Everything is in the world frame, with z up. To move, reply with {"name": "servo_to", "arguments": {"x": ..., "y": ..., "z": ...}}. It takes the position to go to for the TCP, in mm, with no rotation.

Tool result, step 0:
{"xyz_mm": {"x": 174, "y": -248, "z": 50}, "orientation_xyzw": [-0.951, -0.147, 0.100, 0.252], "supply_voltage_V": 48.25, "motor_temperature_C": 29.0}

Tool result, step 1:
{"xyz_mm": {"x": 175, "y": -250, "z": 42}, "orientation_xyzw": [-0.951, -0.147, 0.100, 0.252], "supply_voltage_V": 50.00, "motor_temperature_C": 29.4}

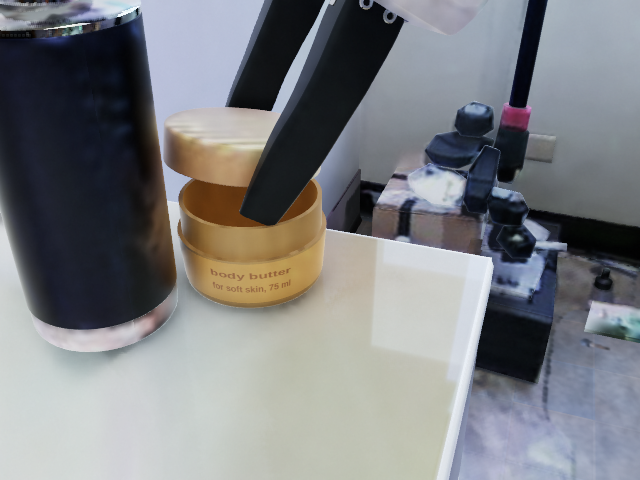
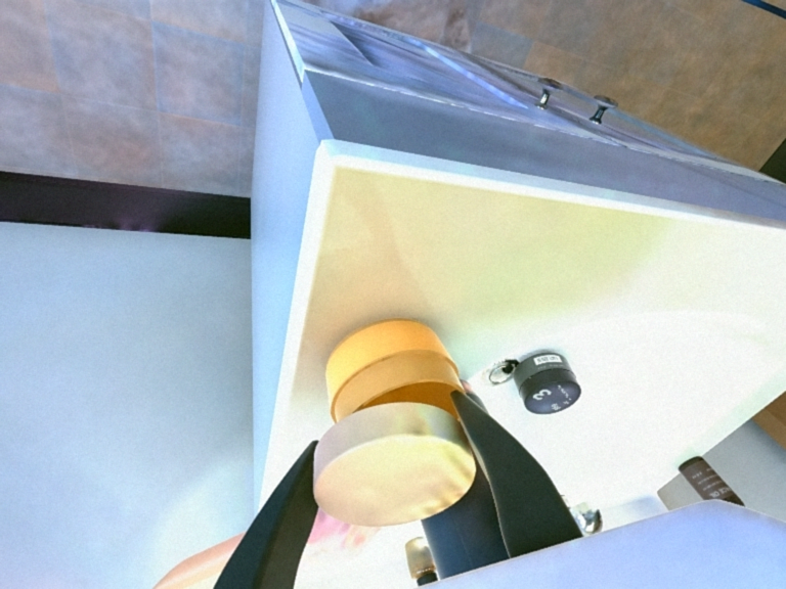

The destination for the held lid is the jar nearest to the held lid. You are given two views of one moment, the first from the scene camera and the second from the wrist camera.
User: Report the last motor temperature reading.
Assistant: 29.4 C

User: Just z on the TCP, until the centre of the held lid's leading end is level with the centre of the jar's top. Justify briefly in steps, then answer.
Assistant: Now at {"x": 175, "y": -250, "z": 42}
Move by {"x": 0, "y": 0, "z": -10}
x: 175 + 0 = 175
y: -250 + 0 = -250
z: 42 - 10 = 32
Answer: {"name": "servo_to", "arguments": {"x": 175, "y": -250, "z": 32}}

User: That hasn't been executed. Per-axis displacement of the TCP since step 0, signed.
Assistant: {"x": 1, "y": -2, "z": -8}
